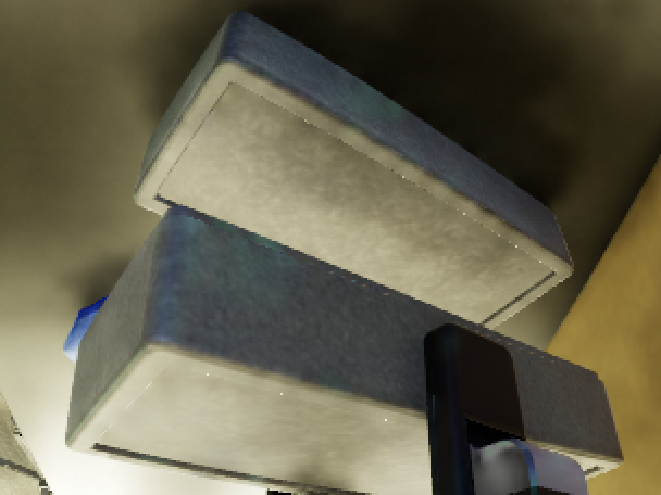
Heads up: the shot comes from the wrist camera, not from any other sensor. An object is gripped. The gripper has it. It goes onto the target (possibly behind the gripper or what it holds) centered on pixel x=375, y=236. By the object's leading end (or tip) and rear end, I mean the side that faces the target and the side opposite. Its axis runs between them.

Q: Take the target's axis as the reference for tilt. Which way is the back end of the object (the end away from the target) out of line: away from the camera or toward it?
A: Away from the camera
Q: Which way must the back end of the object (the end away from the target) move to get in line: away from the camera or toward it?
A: Toward it
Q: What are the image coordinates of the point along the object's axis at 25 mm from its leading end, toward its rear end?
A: (383,456)
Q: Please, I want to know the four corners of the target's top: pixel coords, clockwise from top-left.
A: (224,51), (581,270), (465,350), (126,202)
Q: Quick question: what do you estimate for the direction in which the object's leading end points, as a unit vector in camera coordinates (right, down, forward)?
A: [-0.08, -0.83, 0.55]
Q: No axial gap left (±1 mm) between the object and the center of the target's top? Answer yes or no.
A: no
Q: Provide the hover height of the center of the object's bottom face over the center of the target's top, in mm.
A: 40 mm
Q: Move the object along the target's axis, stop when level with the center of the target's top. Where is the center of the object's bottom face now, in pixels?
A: (362,237)
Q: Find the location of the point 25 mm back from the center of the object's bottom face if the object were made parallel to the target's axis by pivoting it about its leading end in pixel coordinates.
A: (382,452)
